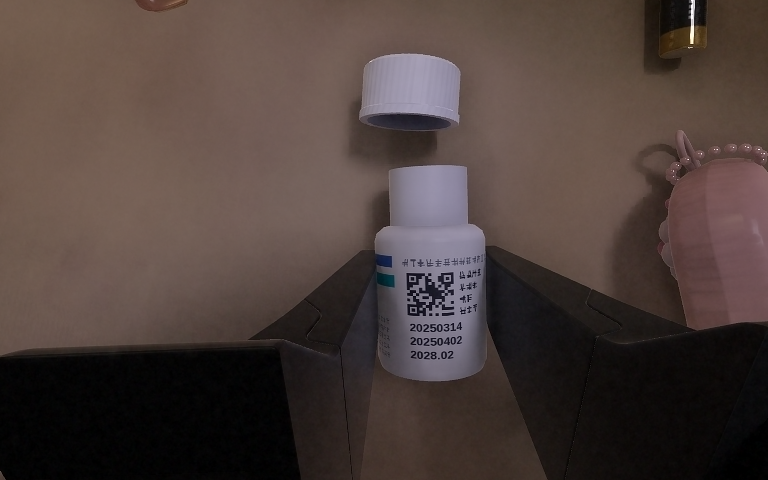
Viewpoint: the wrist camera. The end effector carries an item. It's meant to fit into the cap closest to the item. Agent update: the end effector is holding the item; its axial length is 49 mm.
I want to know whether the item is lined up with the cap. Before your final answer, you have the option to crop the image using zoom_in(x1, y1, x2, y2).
zoom_in(290, 90, 640, 440)
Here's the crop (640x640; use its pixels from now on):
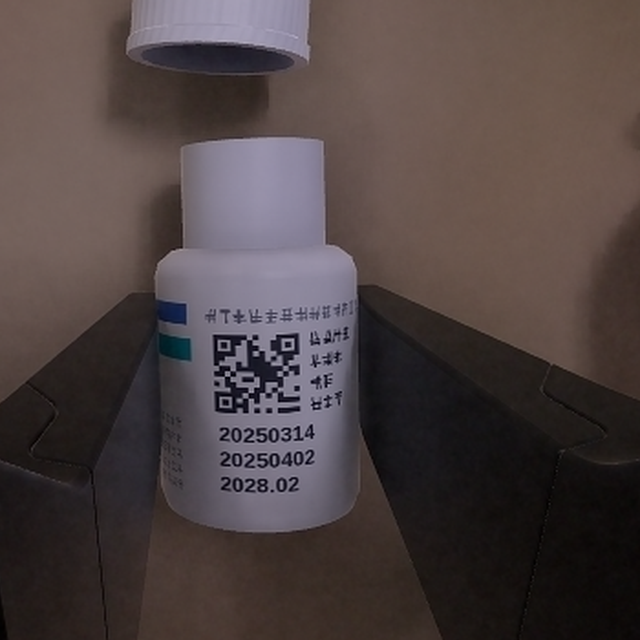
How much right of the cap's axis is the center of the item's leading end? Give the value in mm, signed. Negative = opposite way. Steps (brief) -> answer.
Leading end at (251, 145), cap at (217, 59)
Gap along the axis ≈ 11.5 mm
Pushed straight in, it lands at (257, 57)
Its miss has a component of 39.9 px right
Scale that way ≈ 7.45 px/mm
Offset = 39.9 / 7.45 = 5.4 mm
Answer: +5.4
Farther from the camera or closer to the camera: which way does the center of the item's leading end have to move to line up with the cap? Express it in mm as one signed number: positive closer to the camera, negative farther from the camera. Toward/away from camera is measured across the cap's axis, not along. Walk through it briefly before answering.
Leading end at (251, 145), cap at (217, 59)
Gap along the axis ≈ 11.5 mm
Pushed straight in, it lands at (257, 57)
Its miss has a component of 4.3 px closer to the camera
Scale that way ≈ 1.36 px/mm
Offset = 4.3 / 1.36 = 3.2 mm
Answer: -3.2
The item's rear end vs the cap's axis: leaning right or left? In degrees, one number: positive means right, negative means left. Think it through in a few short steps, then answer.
Leading end at (251, 145)
30 mm back along its center line: (256, 367)
If it were straight, that would be at (236, 365)
The difference has a component of 20.1 px right
At about 7.34 px/mm, that's 20.1 / 7.34 = 2.7 mm
Its rear end leans asin(2.7 / 30) = 5° that way, so its leading end points left
Answer: +5
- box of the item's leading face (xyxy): [180, 137, 323, 152]
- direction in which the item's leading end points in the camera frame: [-0.03, -1.00, -0.07]
